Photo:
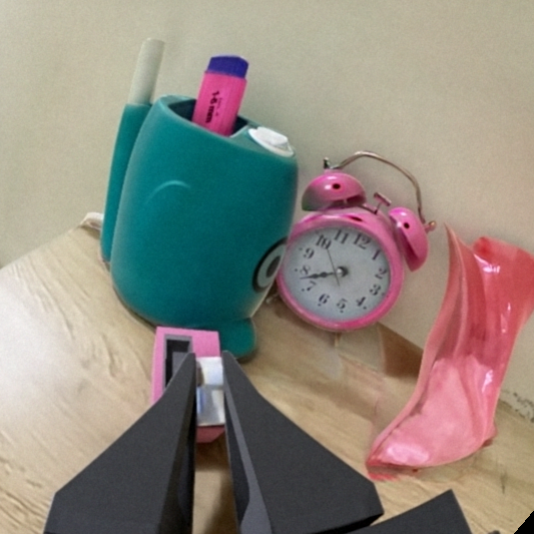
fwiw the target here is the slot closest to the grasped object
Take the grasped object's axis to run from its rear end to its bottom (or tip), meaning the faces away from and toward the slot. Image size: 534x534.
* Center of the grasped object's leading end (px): [208, 393]
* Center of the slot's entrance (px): [178, 365]
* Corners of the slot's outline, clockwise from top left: [166, 338], [190, 340], [191, 393], [165, 392]
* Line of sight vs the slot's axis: 28°
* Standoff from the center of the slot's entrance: 8.9 mm
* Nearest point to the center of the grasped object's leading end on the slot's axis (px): [181, 355]
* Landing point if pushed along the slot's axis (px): [203, 400]
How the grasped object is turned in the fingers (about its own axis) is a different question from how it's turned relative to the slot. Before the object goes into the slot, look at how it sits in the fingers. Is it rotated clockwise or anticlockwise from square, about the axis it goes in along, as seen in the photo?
It's rotated anticlockwise from square.
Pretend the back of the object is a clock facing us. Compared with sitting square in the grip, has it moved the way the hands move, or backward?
It has moved backward, 2°.
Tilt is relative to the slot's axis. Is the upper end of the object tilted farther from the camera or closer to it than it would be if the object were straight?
closer
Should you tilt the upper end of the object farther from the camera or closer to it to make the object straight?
farther
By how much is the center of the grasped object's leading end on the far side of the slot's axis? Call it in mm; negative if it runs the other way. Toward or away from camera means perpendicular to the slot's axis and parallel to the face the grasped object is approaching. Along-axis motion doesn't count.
-11.2
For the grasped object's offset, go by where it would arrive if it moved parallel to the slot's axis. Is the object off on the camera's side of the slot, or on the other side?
the camera's side
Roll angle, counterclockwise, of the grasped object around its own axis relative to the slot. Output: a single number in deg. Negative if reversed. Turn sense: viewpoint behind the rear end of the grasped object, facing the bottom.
2
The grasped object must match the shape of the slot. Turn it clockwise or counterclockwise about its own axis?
Clockwise
